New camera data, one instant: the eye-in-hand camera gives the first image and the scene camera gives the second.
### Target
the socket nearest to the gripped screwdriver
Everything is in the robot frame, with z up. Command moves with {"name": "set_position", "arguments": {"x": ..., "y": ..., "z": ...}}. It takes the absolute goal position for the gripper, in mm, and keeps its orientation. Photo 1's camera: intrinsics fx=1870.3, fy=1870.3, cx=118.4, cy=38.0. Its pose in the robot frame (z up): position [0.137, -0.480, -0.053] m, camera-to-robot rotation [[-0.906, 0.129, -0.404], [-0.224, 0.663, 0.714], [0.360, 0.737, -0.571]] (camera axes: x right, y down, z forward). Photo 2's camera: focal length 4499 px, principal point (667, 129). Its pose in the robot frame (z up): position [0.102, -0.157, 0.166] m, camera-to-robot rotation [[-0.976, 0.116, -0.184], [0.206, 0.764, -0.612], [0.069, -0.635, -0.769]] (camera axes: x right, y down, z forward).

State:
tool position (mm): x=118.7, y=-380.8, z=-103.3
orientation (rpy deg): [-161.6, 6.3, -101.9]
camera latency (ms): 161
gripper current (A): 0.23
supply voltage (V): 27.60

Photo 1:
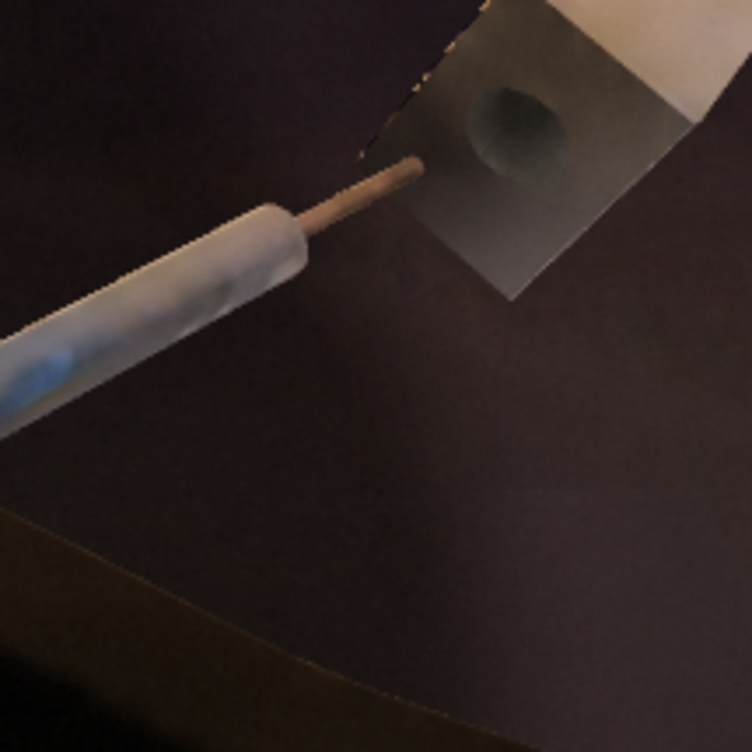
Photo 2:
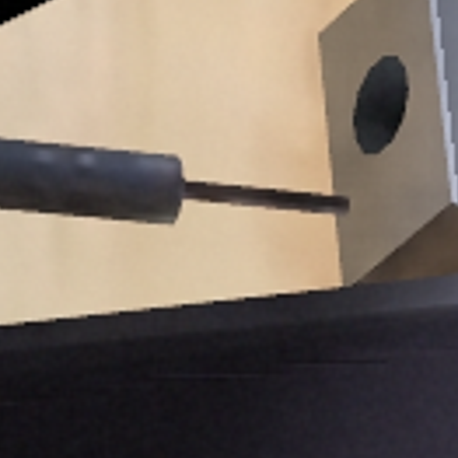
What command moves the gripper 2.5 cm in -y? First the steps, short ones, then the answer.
Now at x=118.7, y=-380.8, z=-103.3
Move by x=0.0, y=-25.0, z=0.0
x: 118.7 + 0.0 = 118.7
y: -380.8 - 25.0 = -405.8
z: -103.3 + 0.0 = -103.3
Answer: {"name": "set_position", "arguments": {"x": 118.7, "y": -405.8, "z": -103.3}}
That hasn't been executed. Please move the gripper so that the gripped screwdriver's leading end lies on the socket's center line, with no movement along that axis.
{"name": "set_position", "arguments": {"x": 116.0, "y": -387.9, "z": -98.9}}
